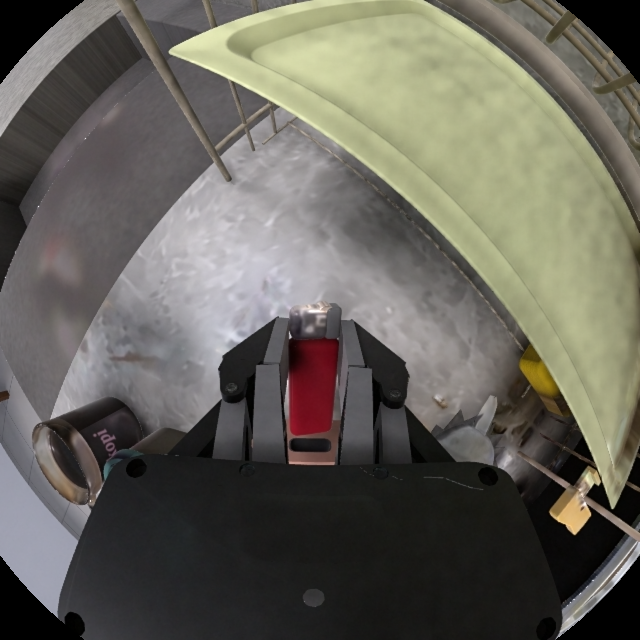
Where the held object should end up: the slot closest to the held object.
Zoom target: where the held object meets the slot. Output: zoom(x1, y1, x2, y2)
zoom(180, 300, 400, 520)
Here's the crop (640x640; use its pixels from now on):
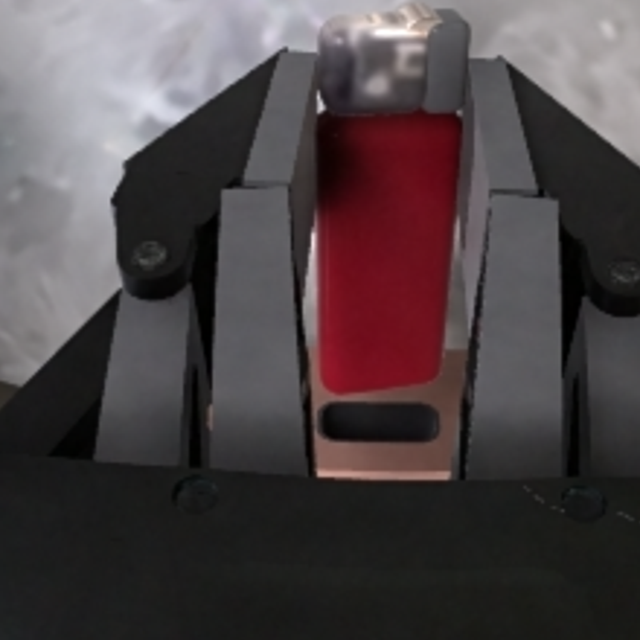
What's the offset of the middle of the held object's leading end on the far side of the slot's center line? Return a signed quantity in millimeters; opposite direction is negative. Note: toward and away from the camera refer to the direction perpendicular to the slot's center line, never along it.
-6.4
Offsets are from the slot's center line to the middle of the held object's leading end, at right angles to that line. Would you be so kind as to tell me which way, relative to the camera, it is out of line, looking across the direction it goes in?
Toward the camera
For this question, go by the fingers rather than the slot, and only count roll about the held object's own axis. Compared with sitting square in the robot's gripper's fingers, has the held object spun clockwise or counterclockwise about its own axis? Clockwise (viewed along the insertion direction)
counterclockwise
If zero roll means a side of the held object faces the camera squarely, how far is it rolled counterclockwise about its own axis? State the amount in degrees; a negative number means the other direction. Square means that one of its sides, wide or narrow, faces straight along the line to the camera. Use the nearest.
14
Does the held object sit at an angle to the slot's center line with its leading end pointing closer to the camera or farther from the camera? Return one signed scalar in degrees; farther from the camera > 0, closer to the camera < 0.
-1
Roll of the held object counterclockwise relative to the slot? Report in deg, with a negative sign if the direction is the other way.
12
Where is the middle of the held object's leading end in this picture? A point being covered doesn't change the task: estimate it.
(379, 379)
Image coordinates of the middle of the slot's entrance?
(378, 422)
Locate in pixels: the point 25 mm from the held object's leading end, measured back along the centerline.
(383, 286)
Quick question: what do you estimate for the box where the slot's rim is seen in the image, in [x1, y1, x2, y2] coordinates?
[321, 402, 435, 441]
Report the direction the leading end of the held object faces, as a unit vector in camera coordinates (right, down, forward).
[-0.05, 0.93, 0.37]
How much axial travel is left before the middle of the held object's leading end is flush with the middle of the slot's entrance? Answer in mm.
20.7 mm
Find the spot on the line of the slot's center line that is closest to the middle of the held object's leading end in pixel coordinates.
(379, 358)
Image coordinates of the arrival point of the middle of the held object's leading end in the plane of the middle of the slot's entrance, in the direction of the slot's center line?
(377, 442)
